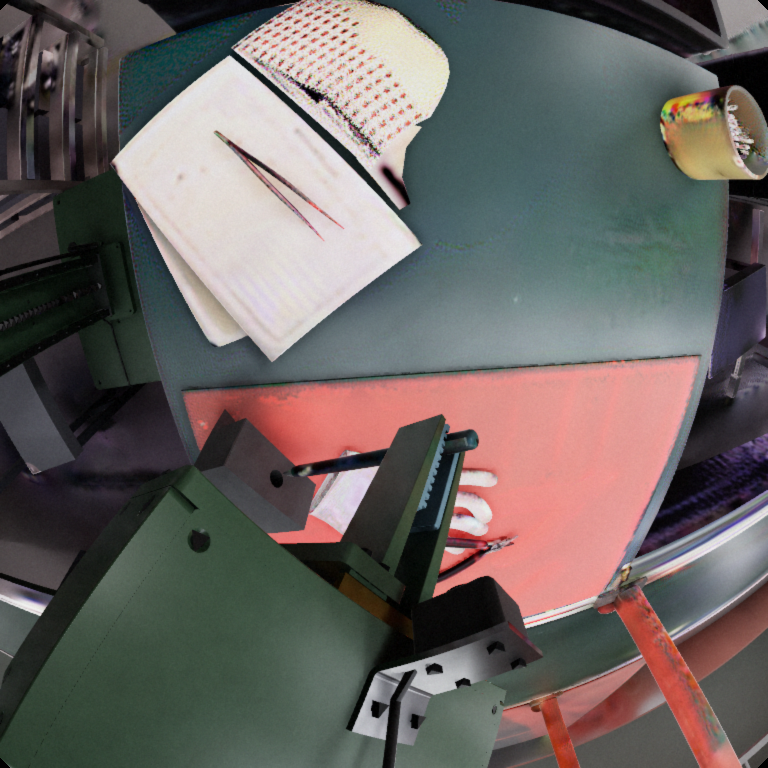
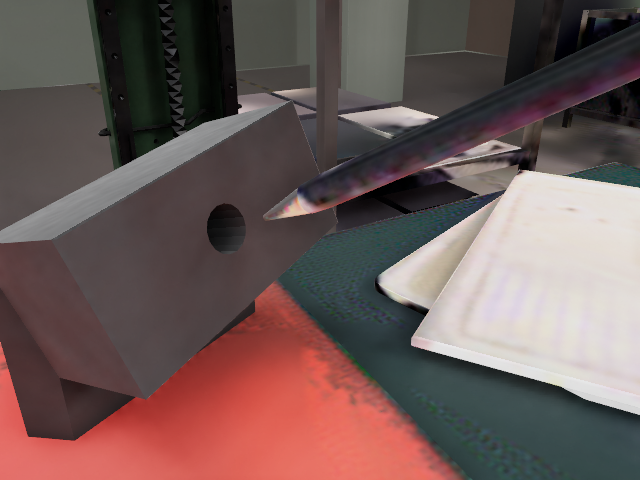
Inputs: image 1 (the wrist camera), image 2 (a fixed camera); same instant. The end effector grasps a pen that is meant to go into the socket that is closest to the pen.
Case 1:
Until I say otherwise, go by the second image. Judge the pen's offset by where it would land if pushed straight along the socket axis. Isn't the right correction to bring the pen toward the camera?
Yes

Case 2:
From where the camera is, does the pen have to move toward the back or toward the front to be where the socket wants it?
front

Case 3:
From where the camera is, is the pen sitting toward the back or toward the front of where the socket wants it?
back

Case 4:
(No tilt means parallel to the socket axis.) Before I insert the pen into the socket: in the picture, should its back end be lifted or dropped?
Dropped

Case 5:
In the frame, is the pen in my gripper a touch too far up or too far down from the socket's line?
up

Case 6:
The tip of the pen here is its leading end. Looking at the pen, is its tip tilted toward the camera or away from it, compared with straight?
toward

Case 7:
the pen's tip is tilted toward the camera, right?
yes
